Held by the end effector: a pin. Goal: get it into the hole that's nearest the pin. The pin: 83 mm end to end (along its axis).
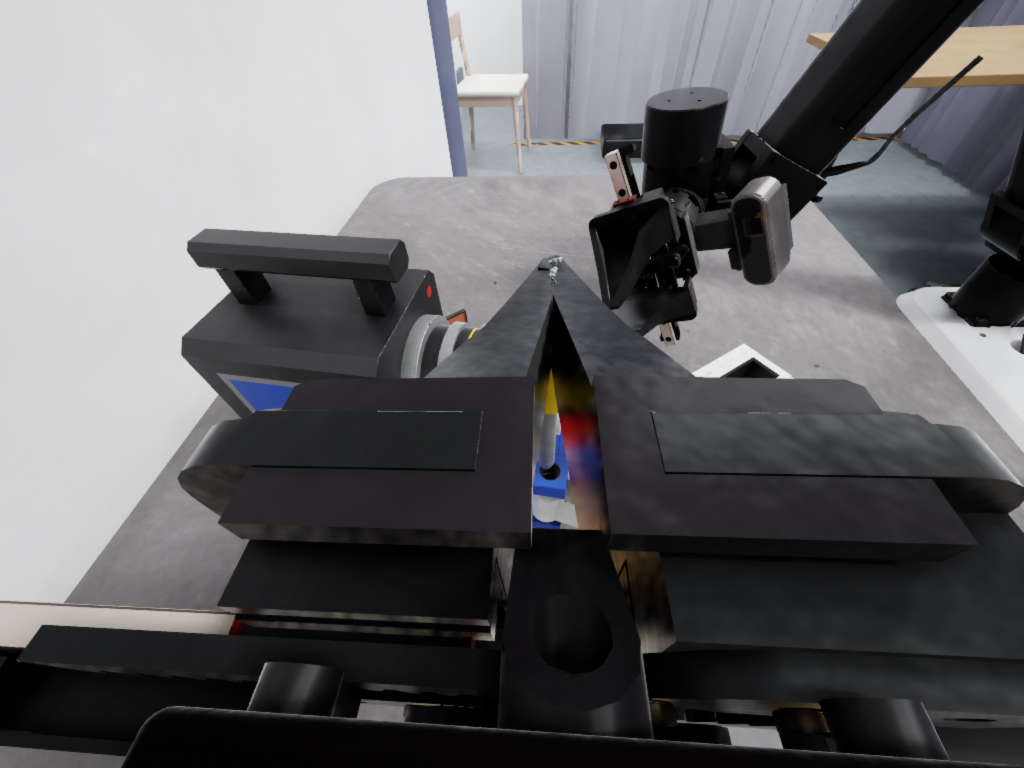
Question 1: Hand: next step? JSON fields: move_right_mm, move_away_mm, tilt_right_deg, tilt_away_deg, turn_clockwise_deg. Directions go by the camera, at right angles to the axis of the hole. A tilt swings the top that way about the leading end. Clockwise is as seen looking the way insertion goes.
{"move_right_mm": 1.8, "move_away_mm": 0.3, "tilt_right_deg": 1, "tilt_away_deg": 3, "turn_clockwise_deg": 0}

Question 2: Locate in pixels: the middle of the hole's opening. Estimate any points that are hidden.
(550, 471)

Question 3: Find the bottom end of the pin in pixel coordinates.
(546, 465)

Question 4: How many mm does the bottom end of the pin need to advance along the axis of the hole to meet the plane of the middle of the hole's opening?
5.3 mm

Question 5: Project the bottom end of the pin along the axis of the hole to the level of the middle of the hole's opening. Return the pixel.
(545, 471)
